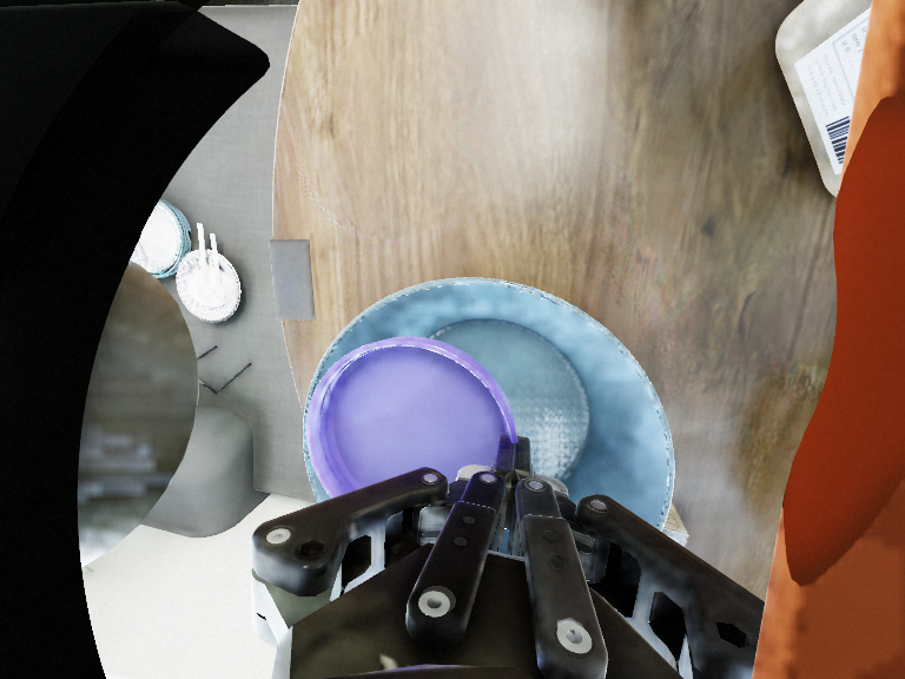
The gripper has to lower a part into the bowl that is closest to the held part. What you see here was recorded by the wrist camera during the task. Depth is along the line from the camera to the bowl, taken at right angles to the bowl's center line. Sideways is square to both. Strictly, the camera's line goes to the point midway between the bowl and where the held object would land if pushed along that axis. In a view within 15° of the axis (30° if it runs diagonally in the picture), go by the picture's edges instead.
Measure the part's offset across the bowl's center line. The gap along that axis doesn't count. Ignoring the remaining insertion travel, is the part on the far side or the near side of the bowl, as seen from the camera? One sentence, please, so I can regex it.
It is on the near side.
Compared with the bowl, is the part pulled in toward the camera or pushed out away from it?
Pulled in
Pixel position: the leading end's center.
(416, 432)
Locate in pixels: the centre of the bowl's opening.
(470, 467)
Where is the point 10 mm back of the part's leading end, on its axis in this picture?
(410, 442)
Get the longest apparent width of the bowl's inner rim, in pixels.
369 px
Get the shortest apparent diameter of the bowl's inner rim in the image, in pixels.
326 px
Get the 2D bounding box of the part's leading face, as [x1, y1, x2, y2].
[326, 335, 516, 520]
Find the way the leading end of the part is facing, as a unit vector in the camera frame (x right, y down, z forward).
[0.21, -0.21, 0.96]
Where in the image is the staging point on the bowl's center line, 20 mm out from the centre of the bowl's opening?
(463, 490)
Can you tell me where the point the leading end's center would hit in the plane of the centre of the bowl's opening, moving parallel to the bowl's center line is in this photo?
(418, 429)
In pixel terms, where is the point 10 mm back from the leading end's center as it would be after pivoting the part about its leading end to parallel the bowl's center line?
(410, 442)
